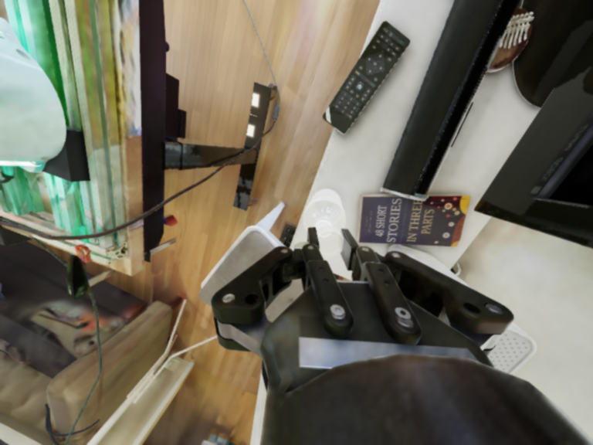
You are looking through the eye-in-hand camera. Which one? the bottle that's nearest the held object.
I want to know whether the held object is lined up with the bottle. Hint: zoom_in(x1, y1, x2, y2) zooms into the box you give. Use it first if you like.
zoom_in(280, 190, 380, 290)
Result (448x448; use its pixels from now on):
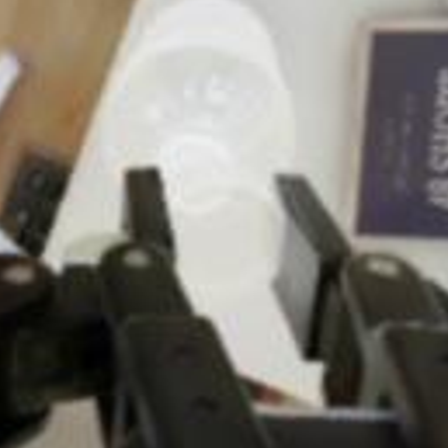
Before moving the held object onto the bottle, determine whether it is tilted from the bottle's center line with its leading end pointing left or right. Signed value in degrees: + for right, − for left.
-10
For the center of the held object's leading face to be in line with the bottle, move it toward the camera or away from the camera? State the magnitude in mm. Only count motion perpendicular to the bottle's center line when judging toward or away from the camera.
Away, 9.2 mm
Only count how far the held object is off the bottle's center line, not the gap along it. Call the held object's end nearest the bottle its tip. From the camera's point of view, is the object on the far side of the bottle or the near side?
The near side
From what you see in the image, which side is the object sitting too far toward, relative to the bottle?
The right
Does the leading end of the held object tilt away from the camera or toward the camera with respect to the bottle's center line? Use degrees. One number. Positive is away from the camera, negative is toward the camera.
1
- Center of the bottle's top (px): (194, 178)
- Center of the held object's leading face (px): (211, 223)
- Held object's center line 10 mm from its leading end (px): (220, 243)
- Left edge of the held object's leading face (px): (145, 223)
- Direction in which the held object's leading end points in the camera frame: [0.01, -0.29, 0.96]
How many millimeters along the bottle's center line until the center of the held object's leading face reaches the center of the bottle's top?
Unclear from this far: roughly 34 to 57 mm. A closer look would settle it.
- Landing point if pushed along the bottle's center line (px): (213, 148)
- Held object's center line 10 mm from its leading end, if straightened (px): (211, 243)
